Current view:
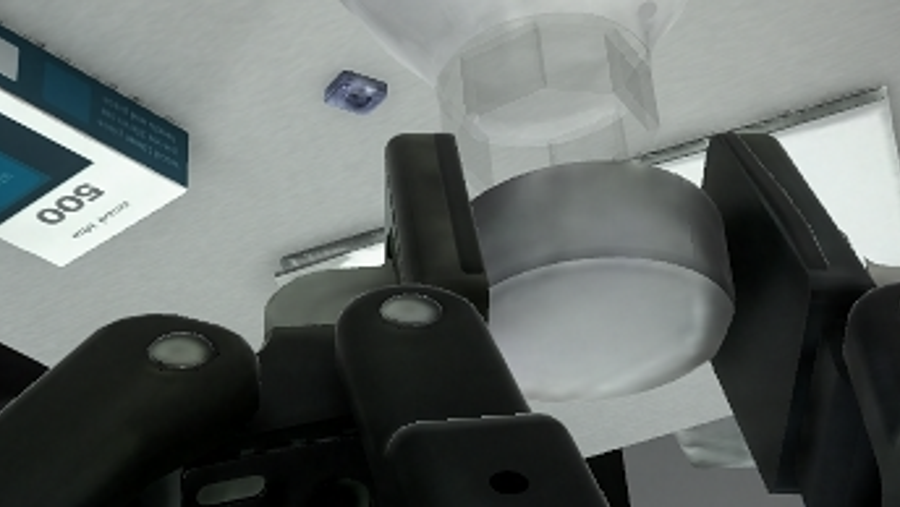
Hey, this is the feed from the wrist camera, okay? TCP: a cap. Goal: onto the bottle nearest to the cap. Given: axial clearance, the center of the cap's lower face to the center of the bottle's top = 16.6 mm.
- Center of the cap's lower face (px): (578, 240)

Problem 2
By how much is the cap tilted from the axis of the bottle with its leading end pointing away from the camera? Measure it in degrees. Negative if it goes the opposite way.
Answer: 2
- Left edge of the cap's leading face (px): (439, 258)
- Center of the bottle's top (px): (551, 145)
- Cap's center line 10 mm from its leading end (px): (587, 321)
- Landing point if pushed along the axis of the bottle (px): (561, 112)
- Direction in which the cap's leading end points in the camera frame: [0.00, -0.87, 0.49]

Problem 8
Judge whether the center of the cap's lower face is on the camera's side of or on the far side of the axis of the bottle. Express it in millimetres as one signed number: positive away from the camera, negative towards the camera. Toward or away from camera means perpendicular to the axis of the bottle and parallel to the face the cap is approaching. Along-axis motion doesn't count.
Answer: -5.9

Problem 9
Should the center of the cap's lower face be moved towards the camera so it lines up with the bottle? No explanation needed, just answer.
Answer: No
